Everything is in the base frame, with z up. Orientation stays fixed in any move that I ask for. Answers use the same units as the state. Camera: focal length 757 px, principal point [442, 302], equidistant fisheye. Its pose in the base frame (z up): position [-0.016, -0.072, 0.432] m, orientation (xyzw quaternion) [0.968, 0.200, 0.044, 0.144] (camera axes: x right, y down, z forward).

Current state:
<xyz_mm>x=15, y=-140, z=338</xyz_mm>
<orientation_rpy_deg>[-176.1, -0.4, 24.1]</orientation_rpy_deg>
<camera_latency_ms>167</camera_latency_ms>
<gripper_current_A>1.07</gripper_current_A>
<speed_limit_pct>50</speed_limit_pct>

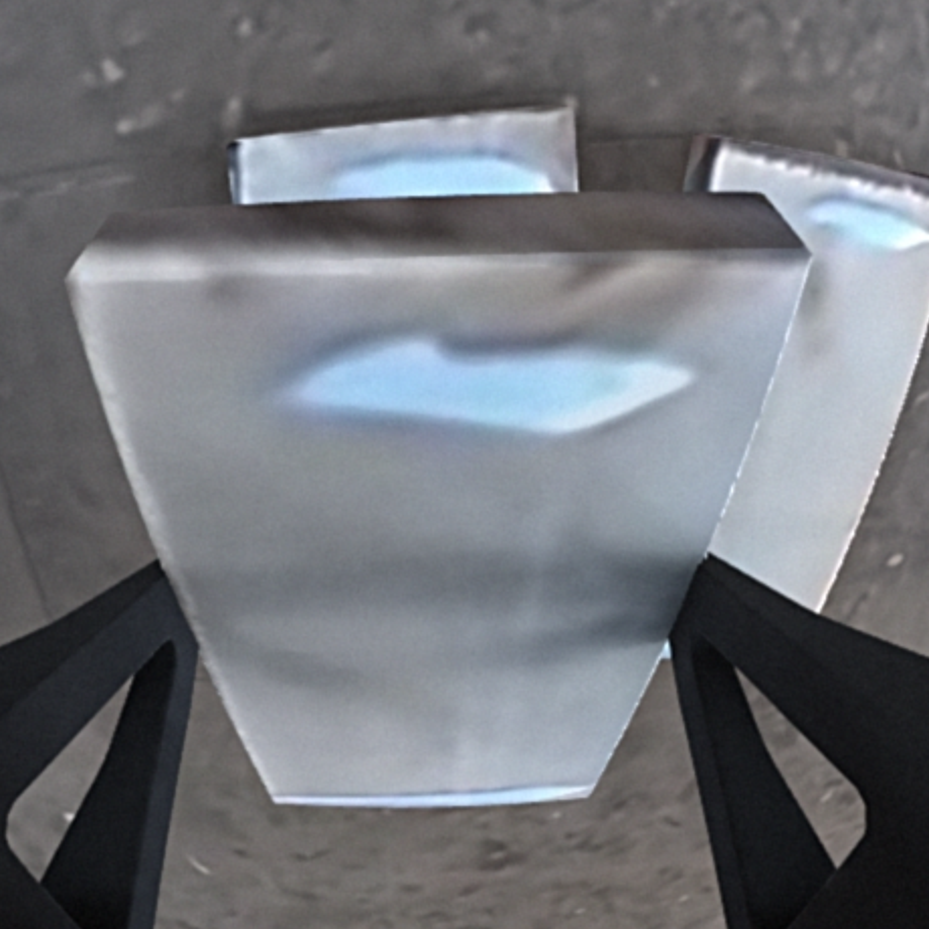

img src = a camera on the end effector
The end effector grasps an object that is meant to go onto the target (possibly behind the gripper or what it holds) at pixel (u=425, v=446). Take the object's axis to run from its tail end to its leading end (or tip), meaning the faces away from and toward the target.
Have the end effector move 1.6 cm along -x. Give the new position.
x=-1, y=-140, z=338

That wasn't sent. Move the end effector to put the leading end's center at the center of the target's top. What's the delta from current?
x=1, y=-2, z=-60
